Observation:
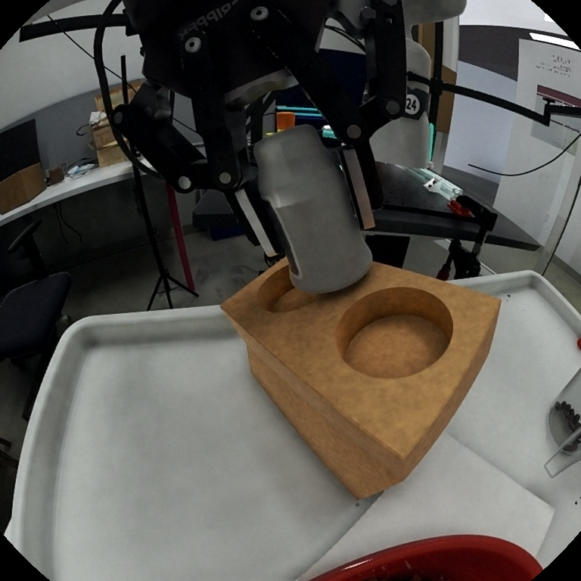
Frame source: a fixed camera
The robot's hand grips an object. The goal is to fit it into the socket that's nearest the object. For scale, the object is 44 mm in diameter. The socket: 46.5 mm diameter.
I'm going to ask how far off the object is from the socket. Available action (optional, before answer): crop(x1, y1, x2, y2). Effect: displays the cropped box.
crop(240, 130, 510, 400)
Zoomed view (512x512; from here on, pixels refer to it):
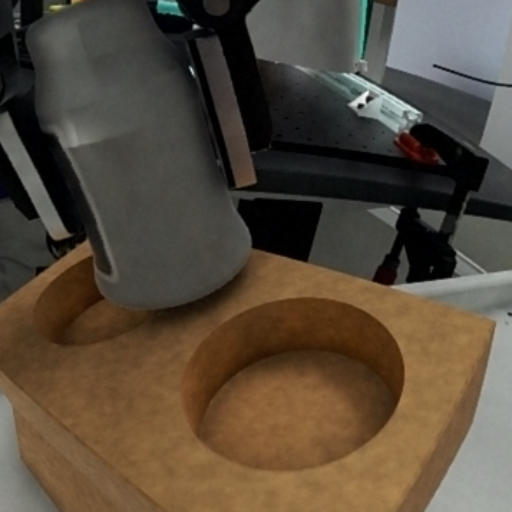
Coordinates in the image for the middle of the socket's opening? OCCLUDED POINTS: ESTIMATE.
(104, 289)
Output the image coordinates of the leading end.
(173, 259)
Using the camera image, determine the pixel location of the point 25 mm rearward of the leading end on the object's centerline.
(145, 178)
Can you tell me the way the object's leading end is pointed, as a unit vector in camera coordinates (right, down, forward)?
[0.35, 0.77, 0.53]
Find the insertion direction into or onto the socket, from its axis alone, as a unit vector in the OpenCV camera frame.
[0.36, 0.76, 0.54]
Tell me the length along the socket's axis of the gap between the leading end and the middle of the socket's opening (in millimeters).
4.4
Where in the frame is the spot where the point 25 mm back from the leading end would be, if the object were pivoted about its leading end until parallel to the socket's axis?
(144, 178)
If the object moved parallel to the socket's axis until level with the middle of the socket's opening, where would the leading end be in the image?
(177, 272)
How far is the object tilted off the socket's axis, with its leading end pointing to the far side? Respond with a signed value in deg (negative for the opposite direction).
-0.2
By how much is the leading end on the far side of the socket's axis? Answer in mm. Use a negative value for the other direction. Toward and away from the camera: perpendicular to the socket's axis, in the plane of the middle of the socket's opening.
-6.0
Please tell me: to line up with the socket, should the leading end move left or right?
Left
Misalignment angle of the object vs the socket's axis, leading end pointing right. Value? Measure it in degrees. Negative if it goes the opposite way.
-0.6
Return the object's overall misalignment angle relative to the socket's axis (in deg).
0.7
